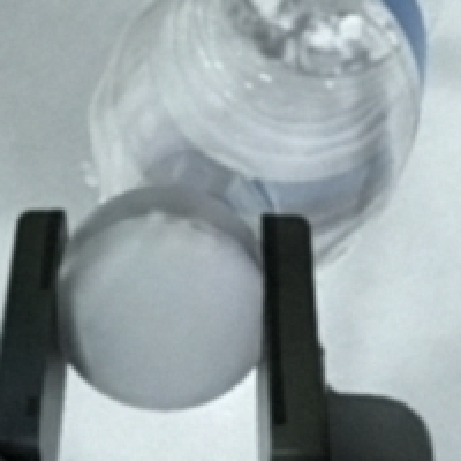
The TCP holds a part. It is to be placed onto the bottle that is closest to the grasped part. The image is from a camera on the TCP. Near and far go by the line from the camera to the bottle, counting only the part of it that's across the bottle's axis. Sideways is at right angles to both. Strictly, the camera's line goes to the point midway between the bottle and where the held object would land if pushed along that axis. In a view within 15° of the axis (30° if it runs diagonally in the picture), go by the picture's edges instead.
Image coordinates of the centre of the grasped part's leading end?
(163, 280)

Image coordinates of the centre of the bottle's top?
(189, 246)

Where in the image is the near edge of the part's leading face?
(205, 190)

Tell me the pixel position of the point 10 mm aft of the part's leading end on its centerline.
(161, 311)

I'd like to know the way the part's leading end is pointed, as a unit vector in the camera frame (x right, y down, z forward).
[0.09, -0.37, 0.92]

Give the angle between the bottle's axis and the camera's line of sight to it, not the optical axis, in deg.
30

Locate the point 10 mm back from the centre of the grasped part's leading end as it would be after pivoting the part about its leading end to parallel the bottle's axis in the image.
(145, 316)

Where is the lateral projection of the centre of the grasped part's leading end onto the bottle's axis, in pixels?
(164, 296)

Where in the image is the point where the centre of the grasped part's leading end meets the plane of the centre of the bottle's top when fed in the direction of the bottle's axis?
(188, 231)

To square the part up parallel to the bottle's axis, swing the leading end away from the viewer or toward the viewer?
toward

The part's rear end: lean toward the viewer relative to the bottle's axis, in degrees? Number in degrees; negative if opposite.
9

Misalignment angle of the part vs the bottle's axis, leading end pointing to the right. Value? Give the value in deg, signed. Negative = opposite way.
-9

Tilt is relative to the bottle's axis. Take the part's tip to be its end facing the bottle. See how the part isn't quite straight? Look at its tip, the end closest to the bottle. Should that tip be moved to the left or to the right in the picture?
Right

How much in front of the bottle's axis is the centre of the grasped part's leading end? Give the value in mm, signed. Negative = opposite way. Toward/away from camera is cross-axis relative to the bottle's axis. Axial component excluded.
2.3

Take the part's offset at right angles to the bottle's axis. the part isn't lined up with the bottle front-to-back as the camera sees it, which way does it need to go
back, away from the camera
